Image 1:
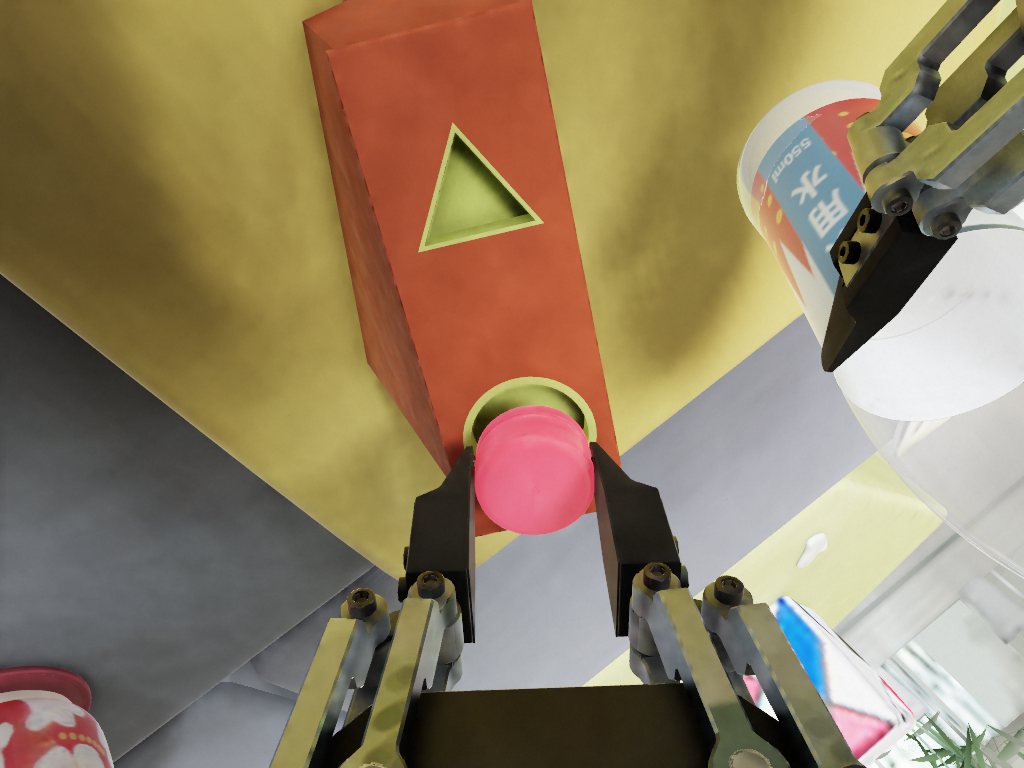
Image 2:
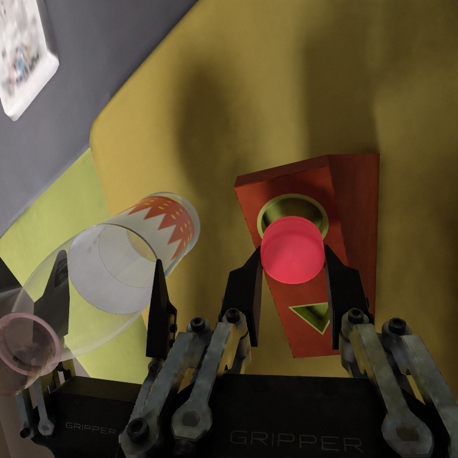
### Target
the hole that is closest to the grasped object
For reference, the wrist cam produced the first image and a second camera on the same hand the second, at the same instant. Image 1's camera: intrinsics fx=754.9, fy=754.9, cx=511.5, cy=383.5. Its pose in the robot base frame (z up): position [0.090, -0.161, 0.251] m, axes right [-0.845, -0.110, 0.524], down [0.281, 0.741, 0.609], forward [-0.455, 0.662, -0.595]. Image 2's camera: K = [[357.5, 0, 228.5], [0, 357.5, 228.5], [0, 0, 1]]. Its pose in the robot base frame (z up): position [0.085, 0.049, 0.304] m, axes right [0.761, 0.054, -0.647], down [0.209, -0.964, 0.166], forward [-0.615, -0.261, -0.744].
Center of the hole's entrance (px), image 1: (530, 438)
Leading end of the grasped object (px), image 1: (532, 453)
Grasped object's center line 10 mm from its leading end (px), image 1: (534, 473)
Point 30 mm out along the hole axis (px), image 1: (536, 491)
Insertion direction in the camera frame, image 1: [-0.03, -0.40, 0.92]
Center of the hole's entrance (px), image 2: (292, 225)
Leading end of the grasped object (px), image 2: (292, 241)
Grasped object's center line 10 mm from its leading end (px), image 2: (291, 251)
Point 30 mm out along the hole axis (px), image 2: (291, 257)
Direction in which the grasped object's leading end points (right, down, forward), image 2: [0.16, -0.48, 0.86]
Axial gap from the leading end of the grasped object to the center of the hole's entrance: 14 mm
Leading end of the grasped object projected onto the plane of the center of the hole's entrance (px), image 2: (292, 228)
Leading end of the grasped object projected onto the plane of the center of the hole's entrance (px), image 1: (529, 431)
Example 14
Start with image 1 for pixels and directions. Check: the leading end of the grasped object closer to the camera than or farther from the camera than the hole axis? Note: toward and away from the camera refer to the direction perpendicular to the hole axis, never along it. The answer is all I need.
Closer
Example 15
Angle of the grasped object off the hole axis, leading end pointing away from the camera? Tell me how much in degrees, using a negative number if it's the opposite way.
-4
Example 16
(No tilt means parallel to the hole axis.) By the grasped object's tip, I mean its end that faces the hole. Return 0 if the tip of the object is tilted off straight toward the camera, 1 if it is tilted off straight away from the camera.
0
